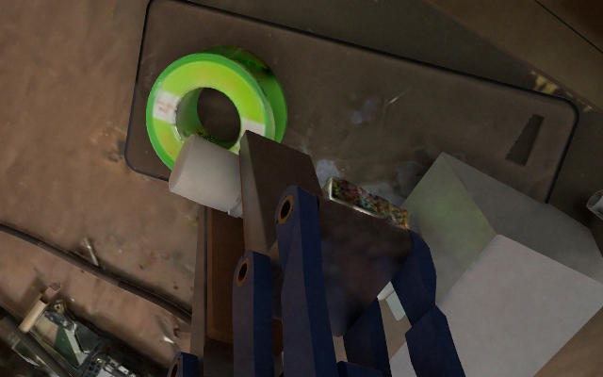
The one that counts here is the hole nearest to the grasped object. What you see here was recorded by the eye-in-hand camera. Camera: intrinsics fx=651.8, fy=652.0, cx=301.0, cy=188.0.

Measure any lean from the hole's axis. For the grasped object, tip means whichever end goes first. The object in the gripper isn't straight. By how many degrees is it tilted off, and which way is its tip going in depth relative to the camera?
4°, tip toward the camera
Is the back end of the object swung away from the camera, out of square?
Yes
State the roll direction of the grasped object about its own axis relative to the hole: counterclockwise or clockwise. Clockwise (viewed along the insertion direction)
Clockwise
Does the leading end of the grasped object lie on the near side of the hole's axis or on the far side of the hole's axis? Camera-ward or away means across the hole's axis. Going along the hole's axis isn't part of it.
Far side
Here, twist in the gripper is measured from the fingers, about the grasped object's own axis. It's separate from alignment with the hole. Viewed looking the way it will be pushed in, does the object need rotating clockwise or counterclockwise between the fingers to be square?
counterclockwise
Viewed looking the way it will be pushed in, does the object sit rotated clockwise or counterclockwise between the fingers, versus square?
clockwise
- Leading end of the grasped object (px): [397, 257]
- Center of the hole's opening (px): [403, 268]
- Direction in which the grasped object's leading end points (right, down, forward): [0.87, 0.38, 0.32]
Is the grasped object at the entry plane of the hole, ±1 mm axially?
Yes
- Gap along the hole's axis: 0.9 mm
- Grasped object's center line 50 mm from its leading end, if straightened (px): [261, 199]
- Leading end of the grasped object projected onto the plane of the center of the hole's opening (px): [399, 258]
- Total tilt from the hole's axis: 4 degrees
